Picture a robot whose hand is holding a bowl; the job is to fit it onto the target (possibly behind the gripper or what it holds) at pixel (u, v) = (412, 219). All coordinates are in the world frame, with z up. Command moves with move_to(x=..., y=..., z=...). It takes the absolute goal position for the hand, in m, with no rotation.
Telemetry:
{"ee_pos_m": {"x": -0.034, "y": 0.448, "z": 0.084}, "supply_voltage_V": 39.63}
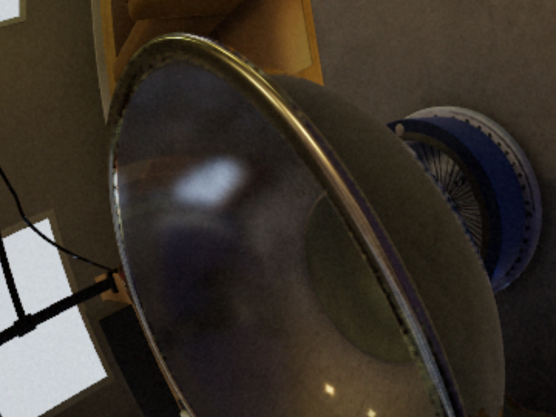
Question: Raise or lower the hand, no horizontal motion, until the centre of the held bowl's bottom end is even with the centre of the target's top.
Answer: move_to(x=-0.034, y=0.448, z=0.049)
